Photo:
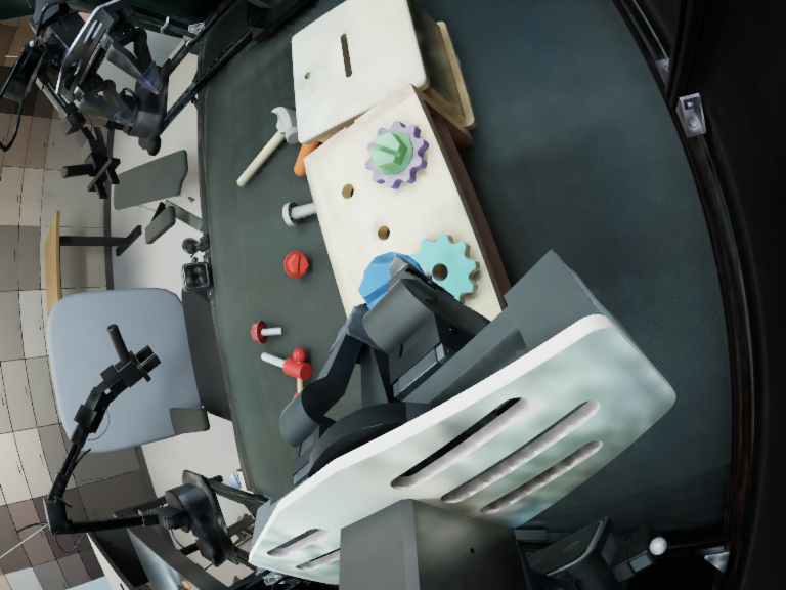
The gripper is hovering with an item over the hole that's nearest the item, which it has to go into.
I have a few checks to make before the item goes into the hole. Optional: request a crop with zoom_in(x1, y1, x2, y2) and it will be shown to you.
zoom_in(380, 220, 490, 330)
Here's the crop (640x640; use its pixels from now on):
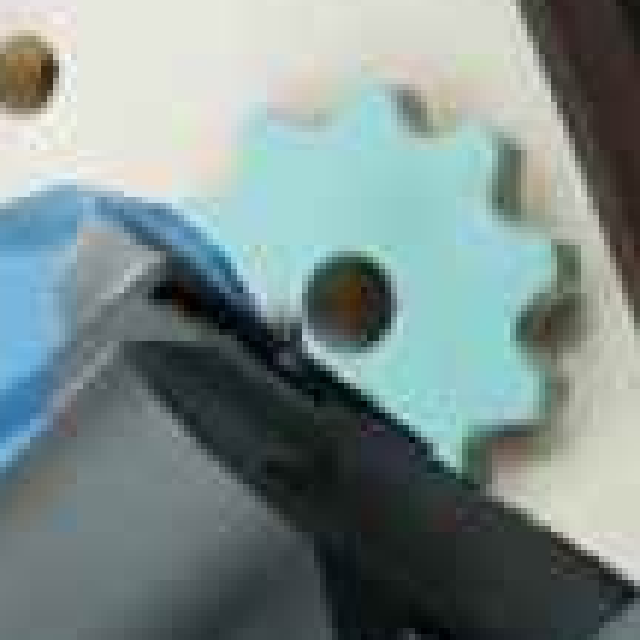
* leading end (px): (257, 333)
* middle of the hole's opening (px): (348, 304)
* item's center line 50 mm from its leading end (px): (55, 392)
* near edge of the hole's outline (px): (395, 304)
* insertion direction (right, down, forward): [0.54, -0.05, 0.84]
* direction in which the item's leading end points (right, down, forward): [0.41, -0.14, 0.90]
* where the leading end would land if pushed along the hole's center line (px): (383, 332)
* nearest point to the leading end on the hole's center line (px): (219, 302)
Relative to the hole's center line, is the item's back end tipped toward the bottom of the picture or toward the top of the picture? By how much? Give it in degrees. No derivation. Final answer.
down, 5°
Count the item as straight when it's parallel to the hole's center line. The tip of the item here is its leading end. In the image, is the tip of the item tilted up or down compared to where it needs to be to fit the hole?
up
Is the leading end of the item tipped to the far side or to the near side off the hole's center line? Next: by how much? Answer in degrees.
far side, 8°
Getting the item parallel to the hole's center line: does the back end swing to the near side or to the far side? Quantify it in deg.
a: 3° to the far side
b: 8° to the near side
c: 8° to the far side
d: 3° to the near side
c
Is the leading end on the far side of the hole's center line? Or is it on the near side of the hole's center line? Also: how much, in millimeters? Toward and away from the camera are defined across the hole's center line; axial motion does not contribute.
near side, 5 mm
